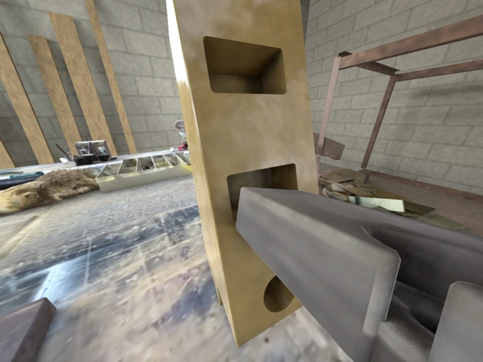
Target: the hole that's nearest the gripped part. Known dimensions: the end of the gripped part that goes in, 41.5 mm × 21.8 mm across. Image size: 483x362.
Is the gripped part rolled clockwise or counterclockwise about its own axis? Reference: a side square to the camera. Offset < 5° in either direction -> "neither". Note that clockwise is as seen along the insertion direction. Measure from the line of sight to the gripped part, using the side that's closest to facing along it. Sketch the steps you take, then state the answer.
Across its leading end, its midline runs from (267, 226) to (272, 188)
Square to the camera, that would run from (261, 225) to (278, 190)
So it's rolled about 22° counterclockwise
Final answer: Counterclockwise
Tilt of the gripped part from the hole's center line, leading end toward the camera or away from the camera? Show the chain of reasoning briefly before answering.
If it were straight, the gripped part would be seen about 35° from end-on
It's seen about 38° from end-on
Its rear end leans 38 - 35 = 3° away from the camera, so its leading end points toward the camera
Final answer: Toward
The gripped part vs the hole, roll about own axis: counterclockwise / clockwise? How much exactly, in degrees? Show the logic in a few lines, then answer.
Across its leading end, its midline runs from (267, 226) to (272, 188)
Matched to the hole, that would run from (271, 225) to (267, 188)
So it's rolled about 15° clockwise
Final answer: Clockwise, 15°
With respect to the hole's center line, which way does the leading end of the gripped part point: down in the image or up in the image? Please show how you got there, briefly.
Leading end at (269, 207)
50 mm back along its center line: (383, 263)
If it were straight, that would be at (383, 251)
The difference has a component of 12.1 px down in the image
At about 4.11 px/mm, that's 12.1 / 4.11 = 2.9 mm
Its rear end leans asin(2.9 / 50) = 3° that way, so its leading end points up in the image
Final answer: Up
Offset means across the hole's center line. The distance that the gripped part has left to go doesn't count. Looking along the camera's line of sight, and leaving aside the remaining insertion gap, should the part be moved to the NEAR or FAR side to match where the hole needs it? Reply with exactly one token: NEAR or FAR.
NEAR
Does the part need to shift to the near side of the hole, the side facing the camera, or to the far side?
near
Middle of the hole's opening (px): (266, 190)
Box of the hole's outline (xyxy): [225, 162, 299, 222]
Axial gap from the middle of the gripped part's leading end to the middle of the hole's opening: 1.3 mm
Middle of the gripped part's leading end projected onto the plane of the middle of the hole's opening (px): (268, 207)
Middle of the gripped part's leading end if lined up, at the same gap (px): (268, 190)
